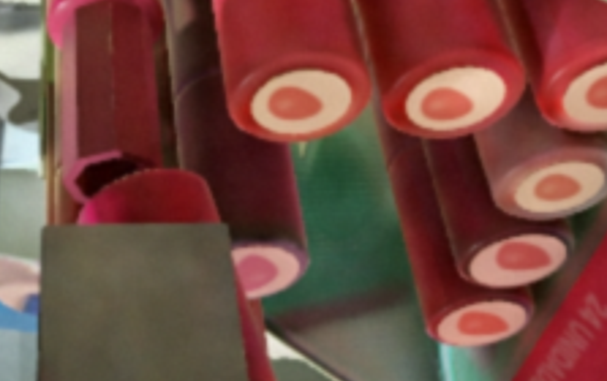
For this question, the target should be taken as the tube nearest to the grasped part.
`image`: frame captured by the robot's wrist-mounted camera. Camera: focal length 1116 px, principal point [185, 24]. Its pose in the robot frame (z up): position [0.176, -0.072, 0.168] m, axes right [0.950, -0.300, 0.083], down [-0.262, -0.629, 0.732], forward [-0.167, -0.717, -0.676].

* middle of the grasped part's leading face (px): [143, 206]
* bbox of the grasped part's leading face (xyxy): [76, 165, 208, 244]
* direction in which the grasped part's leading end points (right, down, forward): [-0.27, -0.73, 0.63]
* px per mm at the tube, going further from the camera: 4.5
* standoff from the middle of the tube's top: 4.6 mm
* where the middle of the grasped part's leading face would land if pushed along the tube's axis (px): [141, 176]

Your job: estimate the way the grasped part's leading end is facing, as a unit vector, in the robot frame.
[-0.17, 0.09, -0.98]

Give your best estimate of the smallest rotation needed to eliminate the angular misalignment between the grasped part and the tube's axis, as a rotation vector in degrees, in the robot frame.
[-5, -10, 0]

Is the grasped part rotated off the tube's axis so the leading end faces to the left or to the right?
left

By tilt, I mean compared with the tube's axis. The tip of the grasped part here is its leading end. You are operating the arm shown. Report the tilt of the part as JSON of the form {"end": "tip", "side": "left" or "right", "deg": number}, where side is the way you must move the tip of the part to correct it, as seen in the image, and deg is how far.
{"end": "tip", "side": "right", "deg": 11}

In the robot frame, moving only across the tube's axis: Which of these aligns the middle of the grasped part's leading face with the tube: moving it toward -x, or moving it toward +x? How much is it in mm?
-x, 3.6 mm
